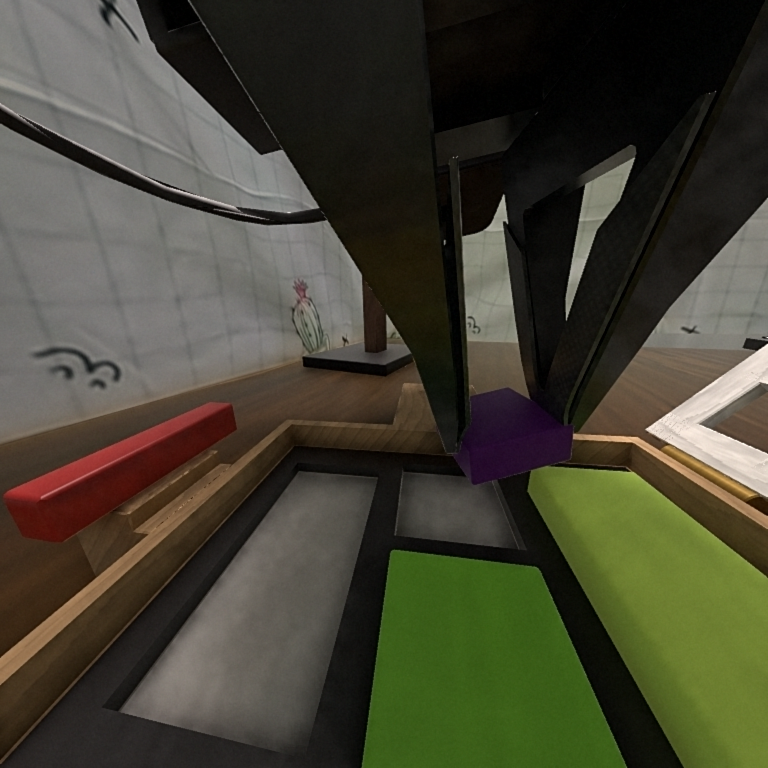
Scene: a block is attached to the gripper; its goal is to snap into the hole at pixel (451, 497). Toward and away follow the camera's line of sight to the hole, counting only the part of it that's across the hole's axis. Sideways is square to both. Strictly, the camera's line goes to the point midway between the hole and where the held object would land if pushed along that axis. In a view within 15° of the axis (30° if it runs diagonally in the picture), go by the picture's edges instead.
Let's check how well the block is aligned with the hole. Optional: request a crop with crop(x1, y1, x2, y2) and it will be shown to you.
crop(300, 340, 610, 650)
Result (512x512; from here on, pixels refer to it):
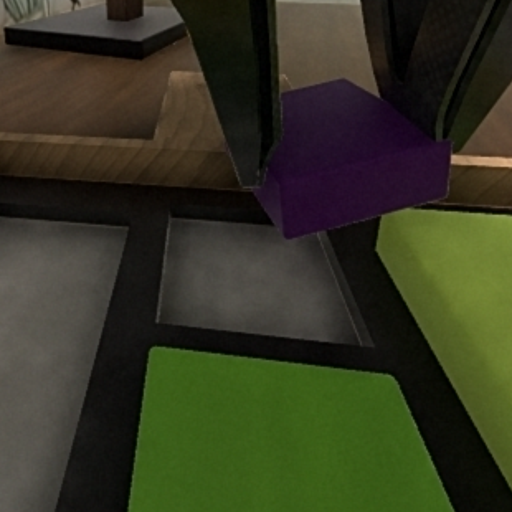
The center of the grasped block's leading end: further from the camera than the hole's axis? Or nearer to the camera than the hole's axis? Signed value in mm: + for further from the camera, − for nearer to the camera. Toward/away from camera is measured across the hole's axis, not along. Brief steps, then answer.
Lower end at (320, 172), hole at (250, 259)
Gap along the axis ≈ 11.7 mm
Pushed straight in, it lands at (314, 226)
Its miss has a component of 46.5 px further from the camera
Scale that way ≈ 3.47 px/mm
Offset = 46.5 / 3.47 = 13.4 mm
=> 13.4
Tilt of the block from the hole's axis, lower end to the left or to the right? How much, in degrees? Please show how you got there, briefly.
Lower end at (320, 172)
10 mm back along its center line: (318, 125)
If it were straight, that would be at (326, 122)
The difference has a component of 8.0 px to the left
At about 6.19 px/mm, that's 8.0 / 6.19 = 1.3 mm
Its rear end leans asin(1.3 / 10) = 7° that way, so its lower end points to the right
=> Right, 7°
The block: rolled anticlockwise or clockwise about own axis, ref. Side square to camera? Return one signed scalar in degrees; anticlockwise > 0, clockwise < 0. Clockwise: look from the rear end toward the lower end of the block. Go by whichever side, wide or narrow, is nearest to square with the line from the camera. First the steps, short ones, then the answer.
Across its lower end, its midline runs from (250, 190) to (389, 155)
Square to the camera, that would run from (245, 168) to (406, 177)
So it's rolled about 29° anticlockwise
=> 29
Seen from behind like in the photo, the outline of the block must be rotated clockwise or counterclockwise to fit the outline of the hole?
clockwise
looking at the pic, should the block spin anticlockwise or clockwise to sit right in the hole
clockwise
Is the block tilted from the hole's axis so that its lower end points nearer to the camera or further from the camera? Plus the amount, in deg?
Further, 8°
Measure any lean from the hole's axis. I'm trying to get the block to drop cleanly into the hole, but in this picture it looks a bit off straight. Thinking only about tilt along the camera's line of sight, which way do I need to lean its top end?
Away from the camera
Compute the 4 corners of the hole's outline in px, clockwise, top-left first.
(170, 203), (318, 213), (376, 348), (154, 323)
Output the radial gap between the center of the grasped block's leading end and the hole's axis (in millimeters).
16.9 mm
